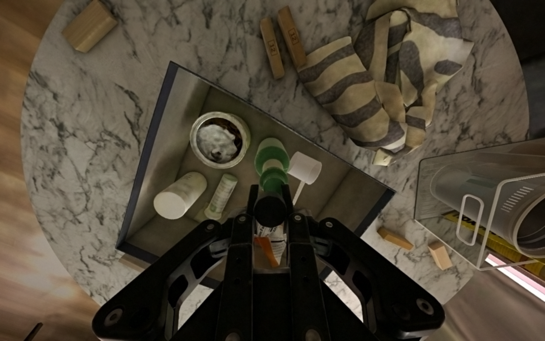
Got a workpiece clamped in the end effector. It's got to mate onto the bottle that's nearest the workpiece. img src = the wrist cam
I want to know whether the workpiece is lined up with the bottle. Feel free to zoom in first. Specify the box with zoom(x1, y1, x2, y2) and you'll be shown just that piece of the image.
zoom(210, 140, 310, 240)
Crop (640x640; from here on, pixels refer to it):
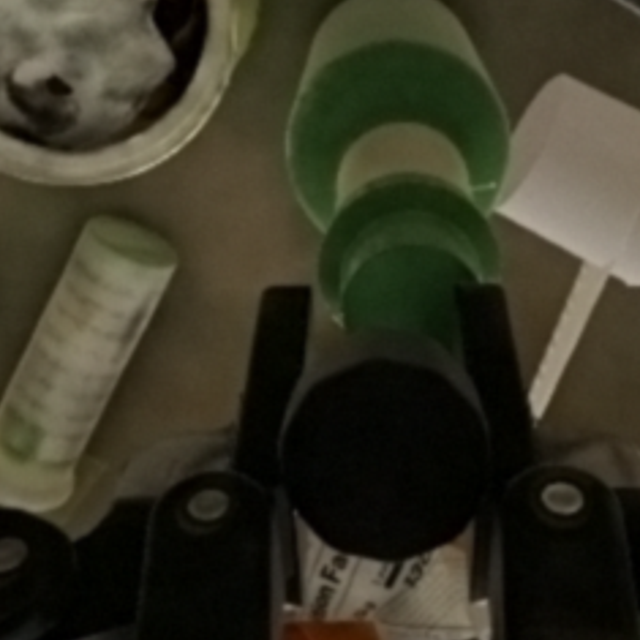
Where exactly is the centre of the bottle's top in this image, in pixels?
[413, 312]
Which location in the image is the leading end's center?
[384, 418]
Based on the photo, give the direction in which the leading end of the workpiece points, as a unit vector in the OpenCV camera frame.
[-0.01, -0.13, 0.99]
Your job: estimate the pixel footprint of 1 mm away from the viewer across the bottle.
6.6
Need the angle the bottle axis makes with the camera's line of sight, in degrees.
24
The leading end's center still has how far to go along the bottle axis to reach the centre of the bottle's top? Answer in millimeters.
23.4 mm
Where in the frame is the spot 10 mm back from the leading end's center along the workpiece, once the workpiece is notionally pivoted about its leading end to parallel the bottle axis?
[385, 464]
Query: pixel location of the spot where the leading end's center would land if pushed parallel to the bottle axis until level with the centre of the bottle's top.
[383, 332]
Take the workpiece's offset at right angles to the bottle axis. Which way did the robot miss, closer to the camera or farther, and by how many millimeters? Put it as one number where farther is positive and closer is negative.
+2.8 mm
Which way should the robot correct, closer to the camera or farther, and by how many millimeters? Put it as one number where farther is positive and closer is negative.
-2.8 mm
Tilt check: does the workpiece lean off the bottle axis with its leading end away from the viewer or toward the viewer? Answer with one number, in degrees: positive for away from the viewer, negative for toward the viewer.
+10
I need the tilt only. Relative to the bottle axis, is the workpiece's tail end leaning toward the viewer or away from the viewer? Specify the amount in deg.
10 deg toward
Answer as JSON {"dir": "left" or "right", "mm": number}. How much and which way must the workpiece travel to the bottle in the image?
{"dir": "right", "mm": 4.4}
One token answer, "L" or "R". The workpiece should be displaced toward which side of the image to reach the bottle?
R
